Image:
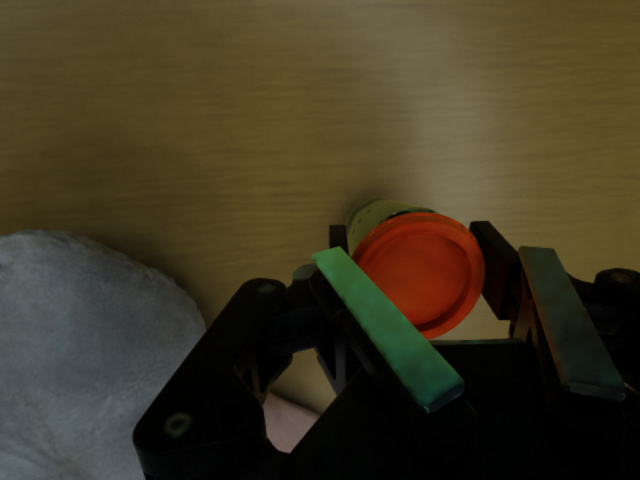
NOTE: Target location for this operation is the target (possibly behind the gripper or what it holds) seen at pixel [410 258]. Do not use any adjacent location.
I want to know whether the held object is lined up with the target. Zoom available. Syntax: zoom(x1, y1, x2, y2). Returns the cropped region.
zoom(250, 140, 530, 420)
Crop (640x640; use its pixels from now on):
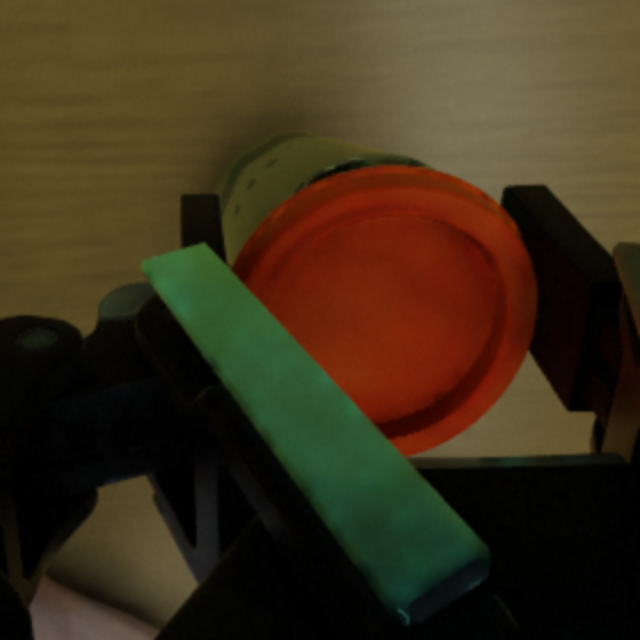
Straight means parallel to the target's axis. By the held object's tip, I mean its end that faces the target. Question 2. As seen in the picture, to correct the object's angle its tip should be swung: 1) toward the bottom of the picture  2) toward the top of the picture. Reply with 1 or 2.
1
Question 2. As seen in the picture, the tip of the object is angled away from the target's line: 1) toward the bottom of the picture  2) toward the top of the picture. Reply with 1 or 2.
2
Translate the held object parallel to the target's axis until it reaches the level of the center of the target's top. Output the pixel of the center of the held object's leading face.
[335, 272]
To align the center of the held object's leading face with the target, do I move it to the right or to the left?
Right
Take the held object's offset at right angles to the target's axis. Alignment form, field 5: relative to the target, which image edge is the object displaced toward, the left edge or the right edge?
Left edge
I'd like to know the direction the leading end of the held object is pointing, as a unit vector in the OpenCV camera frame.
[-0.02, -0.37, 0.93]
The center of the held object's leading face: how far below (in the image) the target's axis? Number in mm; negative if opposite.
0.1
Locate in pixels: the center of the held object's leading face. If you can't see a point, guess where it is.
[375, 312]
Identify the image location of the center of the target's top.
[367, 271]
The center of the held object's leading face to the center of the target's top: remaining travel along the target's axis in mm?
22.9 mm
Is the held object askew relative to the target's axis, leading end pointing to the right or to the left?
Right
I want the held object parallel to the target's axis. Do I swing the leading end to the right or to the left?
Left
